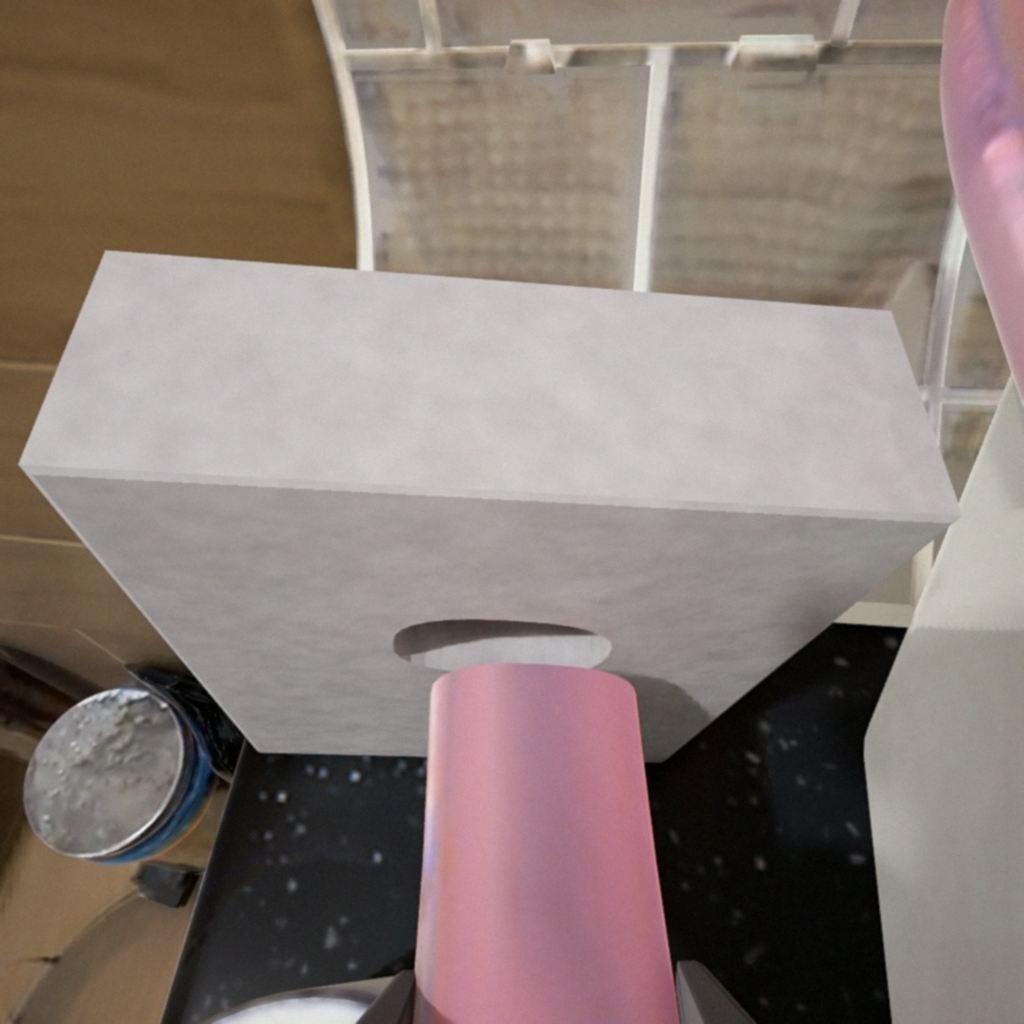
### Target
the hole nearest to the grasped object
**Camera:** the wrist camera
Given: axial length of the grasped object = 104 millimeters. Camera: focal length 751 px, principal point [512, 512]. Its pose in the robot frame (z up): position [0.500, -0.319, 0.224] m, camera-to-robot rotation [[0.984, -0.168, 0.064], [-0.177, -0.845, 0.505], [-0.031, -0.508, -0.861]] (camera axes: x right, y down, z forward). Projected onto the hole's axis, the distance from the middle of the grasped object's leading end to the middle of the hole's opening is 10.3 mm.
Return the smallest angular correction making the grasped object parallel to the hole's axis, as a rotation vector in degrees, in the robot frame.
[11, -2, -1]

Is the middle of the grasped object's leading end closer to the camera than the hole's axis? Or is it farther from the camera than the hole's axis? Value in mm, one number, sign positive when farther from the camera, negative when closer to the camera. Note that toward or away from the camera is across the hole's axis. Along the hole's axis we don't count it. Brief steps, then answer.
Leading end at [532, 698], hole at [502, 649]
Gap along the axis ≈ 10.3 mm
Pushed straight in, it lands at [532, 640]
Its miss has a component of 8.9 px closer to the camera
Scale that way ≈ 1.99 px/mm
Offset = 8.9 / 1.99 = 4.5 mm
Answer: -4.5

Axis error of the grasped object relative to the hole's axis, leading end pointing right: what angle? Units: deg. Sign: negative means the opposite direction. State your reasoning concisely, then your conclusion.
Leading end at [532, 698]
30 mm back along its center line: [539, 890]
If it were straight, that would be at [535, 897]
The difference has a component of 3.9 px right
At about 6.86 px/mm, that's 3.9 / 6.86 = 0.6 mm
Its back end leans asin(0.6 / 30) = 1° that way, so its leading end points left
Answer: -1

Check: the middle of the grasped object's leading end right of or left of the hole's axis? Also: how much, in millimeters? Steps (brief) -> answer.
Leading end at [532, 698], hole at [502, 649]
Gap along the axis ≈ 10.3 mm
Pushed straight in, it lands at [532, 640]
Its miss has a component of 30.0 px right
Scale that way ≈ 5.59 px/mm
Offset = 30.0 / 5.59 = 5.4 mm
Answer: Right, 5.4 mm

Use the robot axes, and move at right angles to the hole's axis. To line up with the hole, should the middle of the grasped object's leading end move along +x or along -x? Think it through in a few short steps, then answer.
Move right ≈ -5.4 mm, along [0.98, -0.18, -0.02]
Move farther from the camera ≈ 4.5 mm, along [-0.02, 0.00, -1.00]
x: -5.4 × 0.98 + 4.5 × -0.02 = -5.4 mm
Answer: -x

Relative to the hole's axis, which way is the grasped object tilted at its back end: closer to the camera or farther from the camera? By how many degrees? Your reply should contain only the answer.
Closer, 11°

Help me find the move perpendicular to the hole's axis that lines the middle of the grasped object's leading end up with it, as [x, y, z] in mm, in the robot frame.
[-5.4, 1.0, -4.4]
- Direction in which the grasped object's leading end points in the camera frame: [-0.01, -0.74, 0.67]
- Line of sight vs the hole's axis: 70°
